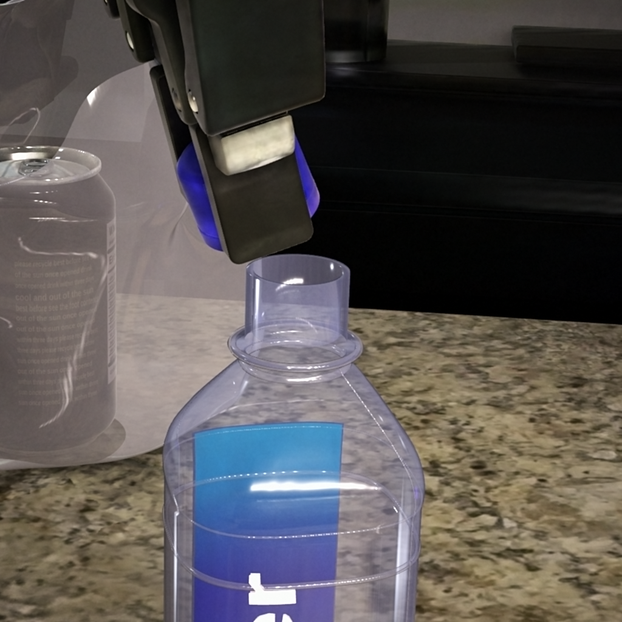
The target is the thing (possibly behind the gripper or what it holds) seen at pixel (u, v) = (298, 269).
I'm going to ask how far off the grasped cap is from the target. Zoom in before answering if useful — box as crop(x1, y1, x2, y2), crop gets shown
crop(150, 110, 410, 370)
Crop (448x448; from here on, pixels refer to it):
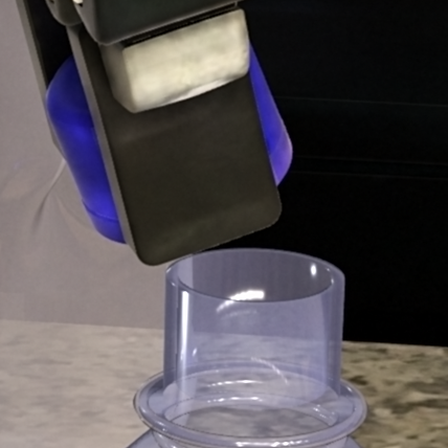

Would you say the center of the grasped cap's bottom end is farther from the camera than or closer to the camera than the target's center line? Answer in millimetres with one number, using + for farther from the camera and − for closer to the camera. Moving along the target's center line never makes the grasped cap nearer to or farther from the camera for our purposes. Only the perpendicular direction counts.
+14

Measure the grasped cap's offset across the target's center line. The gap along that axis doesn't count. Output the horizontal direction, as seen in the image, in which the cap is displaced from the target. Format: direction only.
left

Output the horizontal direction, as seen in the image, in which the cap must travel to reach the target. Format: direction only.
right

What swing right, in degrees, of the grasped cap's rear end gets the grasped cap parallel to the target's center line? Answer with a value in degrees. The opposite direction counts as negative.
+21

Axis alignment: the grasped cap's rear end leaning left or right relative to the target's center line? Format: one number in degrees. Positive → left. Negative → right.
+21

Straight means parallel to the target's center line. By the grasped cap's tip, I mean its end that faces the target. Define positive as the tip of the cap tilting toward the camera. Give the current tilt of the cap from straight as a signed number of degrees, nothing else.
-14

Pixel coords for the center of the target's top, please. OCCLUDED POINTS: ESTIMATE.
[255, 275]

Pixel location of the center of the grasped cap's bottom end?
[191, 182]

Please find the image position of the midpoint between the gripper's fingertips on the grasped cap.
[166, 186]

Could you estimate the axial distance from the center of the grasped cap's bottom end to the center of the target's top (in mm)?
9

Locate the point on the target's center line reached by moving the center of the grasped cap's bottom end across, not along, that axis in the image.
[257, 213]

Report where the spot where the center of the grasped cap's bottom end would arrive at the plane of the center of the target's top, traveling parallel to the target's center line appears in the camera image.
[189, 243]
